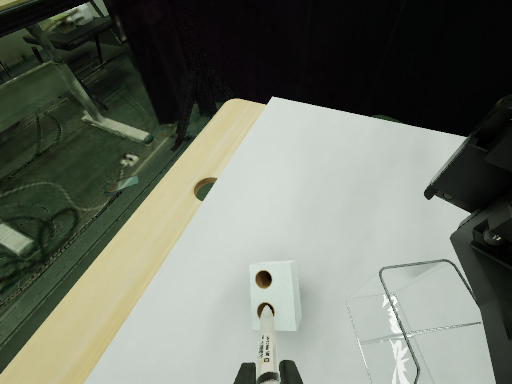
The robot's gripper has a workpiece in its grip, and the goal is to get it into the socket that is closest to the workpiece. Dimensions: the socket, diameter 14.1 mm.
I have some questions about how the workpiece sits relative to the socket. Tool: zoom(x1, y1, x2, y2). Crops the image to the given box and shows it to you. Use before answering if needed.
zoom(220, 270, 320, 370)
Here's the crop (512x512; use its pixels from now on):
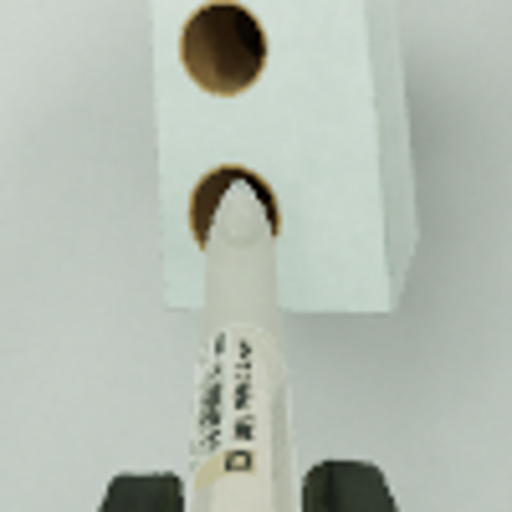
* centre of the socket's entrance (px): x=233, y=215
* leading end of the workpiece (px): x=240, y=191
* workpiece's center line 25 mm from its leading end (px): x=241, y=257
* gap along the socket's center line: 3 mm
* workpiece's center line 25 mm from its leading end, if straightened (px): x=201, y=233
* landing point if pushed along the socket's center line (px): x=244, y=187

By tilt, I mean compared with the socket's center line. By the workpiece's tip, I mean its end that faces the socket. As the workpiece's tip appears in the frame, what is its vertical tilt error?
Tip tilted up

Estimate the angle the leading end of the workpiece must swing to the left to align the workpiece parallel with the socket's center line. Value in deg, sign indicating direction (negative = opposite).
-13

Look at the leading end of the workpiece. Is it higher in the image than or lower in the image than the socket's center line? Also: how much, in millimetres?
4 mm higher

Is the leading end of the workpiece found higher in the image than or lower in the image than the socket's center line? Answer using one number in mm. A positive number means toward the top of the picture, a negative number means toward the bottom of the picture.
4
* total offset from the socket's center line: 5 mm
